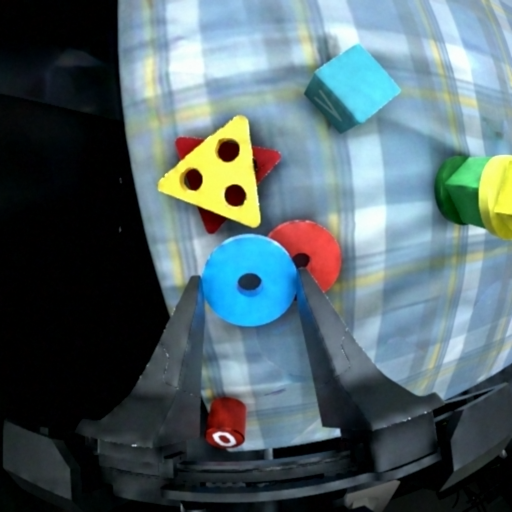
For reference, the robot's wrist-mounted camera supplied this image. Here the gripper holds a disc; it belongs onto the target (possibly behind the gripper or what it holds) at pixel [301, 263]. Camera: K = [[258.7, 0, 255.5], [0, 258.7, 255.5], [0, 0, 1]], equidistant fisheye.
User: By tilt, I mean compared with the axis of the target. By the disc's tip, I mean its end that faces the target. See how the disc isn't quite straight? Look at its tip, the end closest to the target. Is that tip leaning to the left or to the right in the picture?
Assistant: Left
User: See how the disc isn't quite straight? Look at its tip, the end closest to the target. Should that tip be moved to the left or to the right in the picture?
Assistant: Right
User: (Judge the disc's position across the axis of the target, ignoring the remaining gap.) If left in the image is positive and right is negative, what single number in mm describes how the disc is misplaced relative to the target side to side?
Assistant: +26.9 mm
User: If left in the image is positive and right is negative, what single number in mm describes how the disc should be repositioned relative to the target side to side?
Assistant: -26.9 mm
